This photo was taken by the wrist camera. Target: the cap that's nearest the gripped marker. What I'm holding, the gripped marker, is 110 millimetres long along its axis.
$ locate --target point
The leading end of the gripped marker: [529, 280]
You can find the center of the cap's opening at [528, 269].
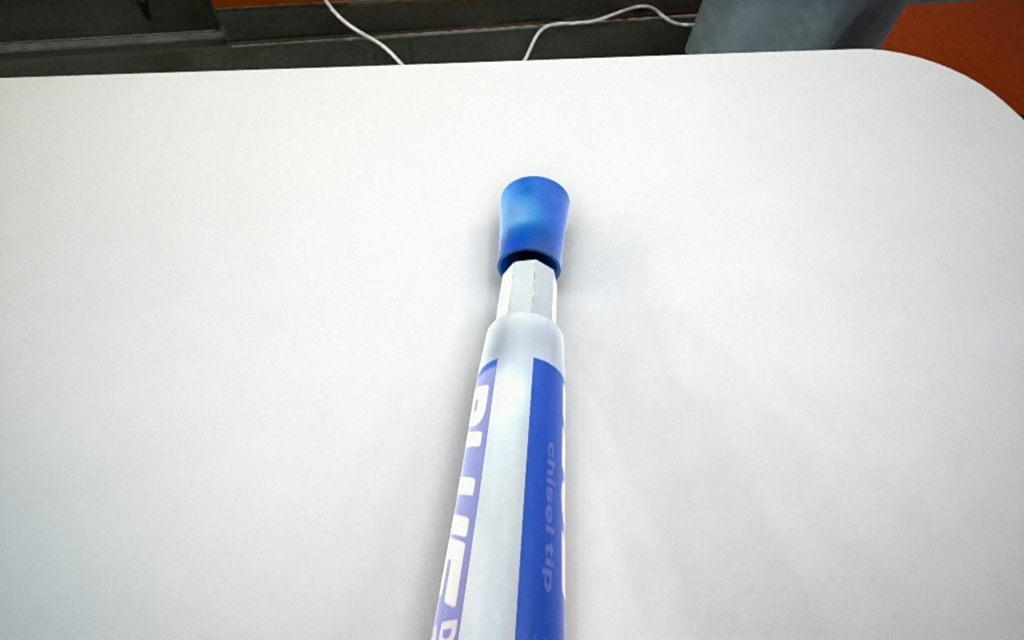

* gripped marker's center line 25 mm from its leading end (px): [522, 361]
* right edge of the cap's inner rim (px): [557, 272]
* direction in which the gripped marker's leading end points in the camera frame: [0.08, -0.70, 0.71]
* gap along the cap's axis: 5.7 mm
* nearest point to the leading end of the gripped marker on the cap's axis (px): [527, 287]
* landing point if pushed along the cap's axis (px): [531, 262]
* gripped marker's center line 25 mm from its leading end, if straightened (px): [521, 375]

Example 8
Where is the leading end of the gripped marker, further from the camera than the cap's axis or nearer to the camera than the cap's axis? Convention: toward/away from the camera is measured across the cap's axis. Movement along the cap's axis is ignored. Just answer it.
nearer

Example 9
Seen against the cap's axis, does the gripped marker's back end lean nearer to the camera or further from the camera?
nearer

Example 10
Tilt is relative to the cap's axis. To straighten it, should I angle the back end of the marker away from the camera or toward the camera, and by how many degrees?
Away from the camera, 12 degrees
